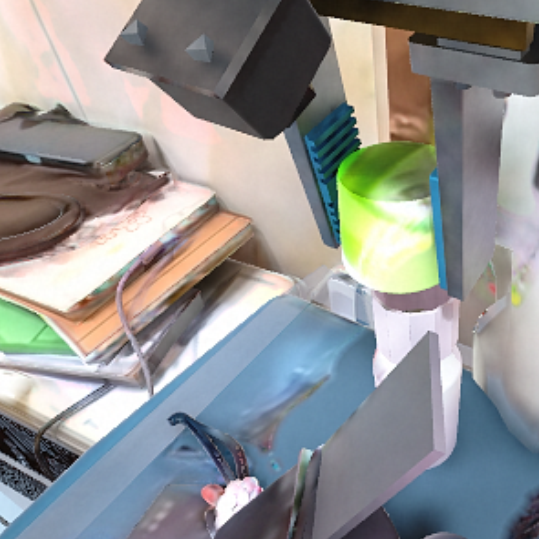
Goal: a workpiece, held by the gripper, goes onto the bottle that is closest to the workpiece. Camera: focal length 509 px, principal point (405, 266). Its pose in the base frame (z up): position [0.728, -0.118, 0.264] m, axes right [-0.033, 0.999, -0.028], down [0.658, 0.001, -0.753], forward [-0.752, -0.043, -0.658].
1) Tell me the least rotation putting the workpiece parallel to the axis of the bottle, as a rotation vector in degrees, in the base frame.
[0, 0, 0]
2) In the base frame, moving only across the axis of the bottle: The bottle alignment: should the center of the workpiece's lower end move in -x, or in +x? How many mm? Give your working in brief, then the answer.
Move right ≈ 4.4 mm, along [-0.05, 1.00, 0.00]
Move away from the camera ≈ 6.3 mm, along [-1.00, -0.05, 0.00]
x: 4.4 × -0.05 + 6.3 × -1.0 = -6.5 mm
Final answer: 6.5 mm -x
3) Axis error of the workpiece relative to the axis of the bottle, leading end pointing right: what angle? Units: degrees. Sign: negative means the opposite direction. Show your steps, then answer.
Leading end at (401, 254)
30 mm back along its center line: (398, 179)
If it were straight, that would be at (397, 179)
The difference has a component of 0.1 px right
At about 3.24 px/mm, that's 0.1 / 3.24 = 0.0 mm
Its back end leans asin(0.0 / 30) = 0° that way
Final answer: 0
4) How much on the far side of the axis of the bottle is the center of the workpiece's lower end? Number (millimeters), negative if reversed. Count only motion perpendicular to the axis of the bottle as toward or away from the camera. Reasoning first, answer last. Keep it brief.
Leading end at (401, 254), bottle at (414, 282)
Gap along the axis ≈ 19.8 mm
Pushed straight on, it lands at (402, 294)
Its miss has a component of 11.6 px towards the camera
Scale that way ≈ 1.83 px/mm
Offset = 11.6 / 1.83 = 6.3 mm
Final answer: -6.3
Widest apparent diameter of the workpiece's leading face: 117 px
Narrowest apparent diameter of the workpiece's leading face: 75 px
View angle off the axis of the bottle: 47°
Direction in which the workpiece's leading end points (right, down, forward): [0.03, 0.75, 0.66]
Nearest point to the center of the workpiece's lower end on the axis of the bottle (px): (413, 242)
